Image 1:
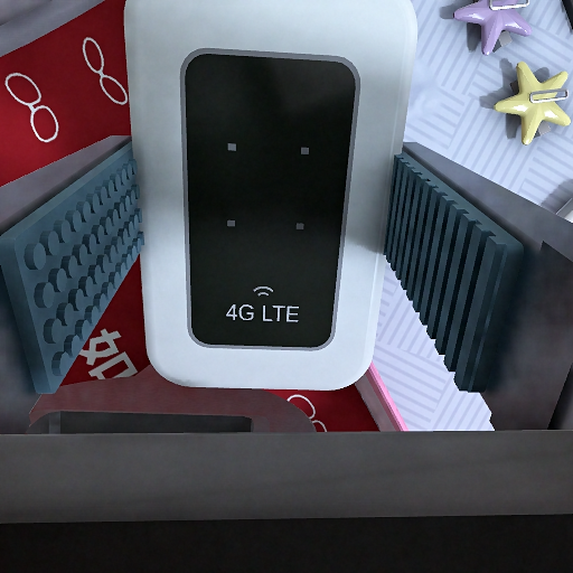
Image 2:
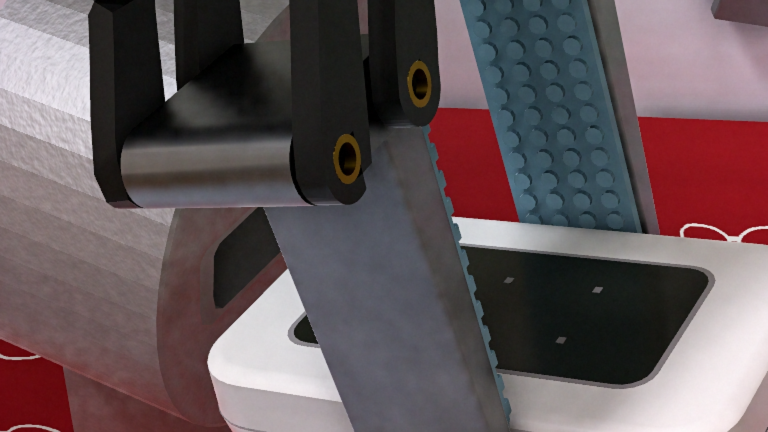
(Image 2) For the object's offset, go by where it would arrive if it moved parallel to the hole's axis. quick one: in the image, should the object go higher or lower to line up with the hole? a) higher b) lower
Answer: a
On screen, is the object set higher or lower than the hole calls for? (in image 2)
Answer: lower
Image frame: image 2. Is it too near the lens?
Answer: Yes
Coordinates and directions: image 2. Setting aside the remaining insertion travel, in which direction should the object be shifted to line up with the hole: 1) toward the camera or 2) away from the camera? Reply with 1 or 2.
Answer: 2
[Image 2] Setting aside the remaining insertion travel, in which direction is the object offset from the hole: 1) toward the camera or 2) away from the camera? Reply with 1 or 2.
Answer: 1
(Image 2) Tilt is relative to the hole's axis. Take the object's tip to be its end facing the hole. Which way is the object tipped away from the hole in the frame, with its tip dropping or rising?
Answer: dropping
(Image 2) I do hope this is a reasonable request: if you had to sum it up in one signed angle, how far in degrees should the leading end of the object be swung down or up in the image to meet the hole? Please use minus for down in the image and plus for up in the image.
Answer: +13°
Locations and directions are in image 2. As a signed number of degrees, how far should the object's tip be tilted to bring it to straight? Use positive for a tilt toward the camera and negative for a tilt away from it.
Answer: +10°
